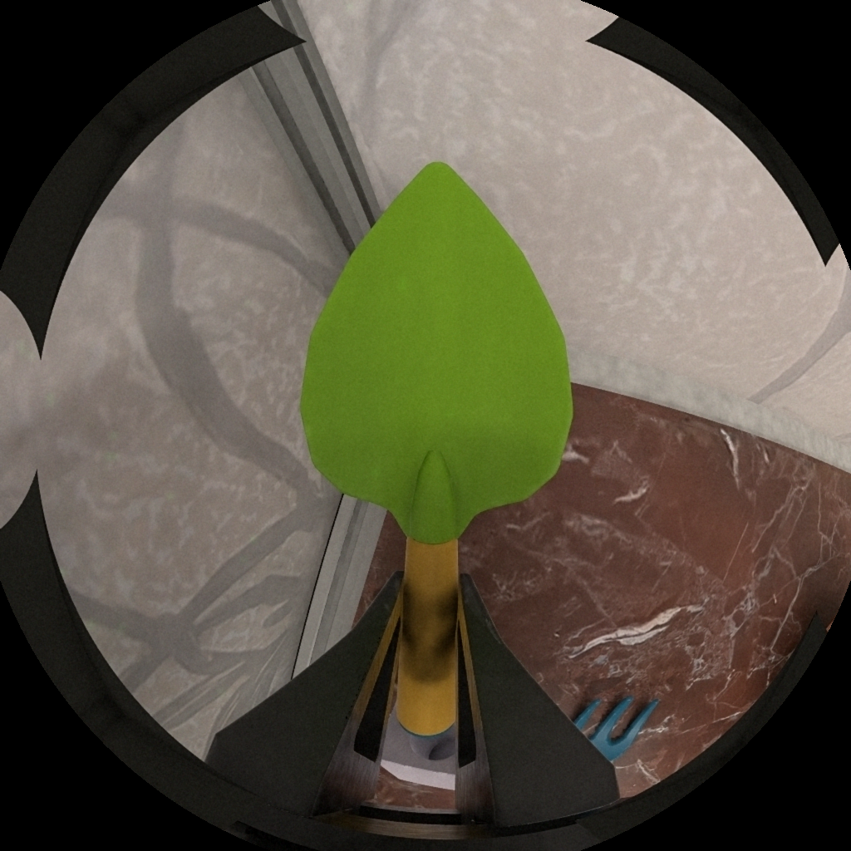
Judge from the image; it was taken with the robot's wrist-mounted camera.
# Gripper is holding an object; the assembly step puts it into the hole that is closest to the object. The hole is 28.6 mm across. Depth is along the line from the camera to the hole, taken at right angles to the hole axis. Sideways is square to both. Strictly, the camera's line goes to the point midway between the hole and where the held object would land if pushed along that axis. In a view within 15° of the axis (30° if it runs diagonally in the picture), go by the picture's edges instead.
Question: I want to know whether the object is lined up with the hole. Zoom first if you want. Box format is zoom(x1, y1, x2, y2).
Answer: zoom(290, 520, 550, 780)
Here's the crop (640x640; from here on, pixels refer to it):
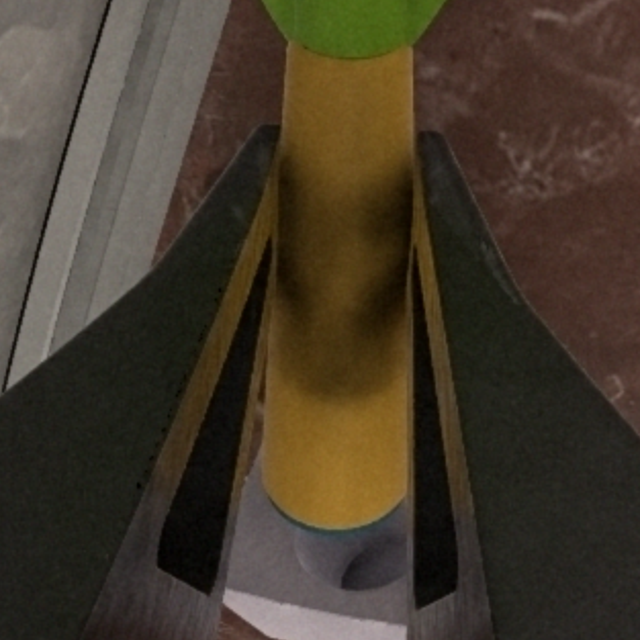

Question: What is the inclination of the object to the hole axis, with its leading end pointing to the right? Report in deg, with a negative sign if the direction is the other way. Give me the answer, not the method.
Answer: -15

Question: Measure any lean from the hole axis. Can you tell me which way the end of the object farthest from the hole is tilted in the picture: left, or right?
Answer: Right

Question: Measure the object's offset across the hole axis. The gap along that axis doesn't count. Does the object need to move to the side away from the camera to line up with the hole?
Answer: No
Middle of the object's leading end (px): (335, 483)
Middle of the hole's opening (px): (362, 534)
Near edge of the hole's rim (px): (396, 580)
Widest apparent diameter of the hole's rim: 138 px
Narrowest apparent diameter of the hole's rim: 108 px
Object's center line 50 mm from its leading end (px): (341, 334)
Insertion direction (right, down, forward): [0.25, 0.95, 0.17]
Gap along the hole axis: 21.5 mm
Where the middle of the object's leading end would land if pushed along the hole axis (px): (361, 521)
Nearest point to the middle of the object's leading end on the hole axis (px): (336, 497)
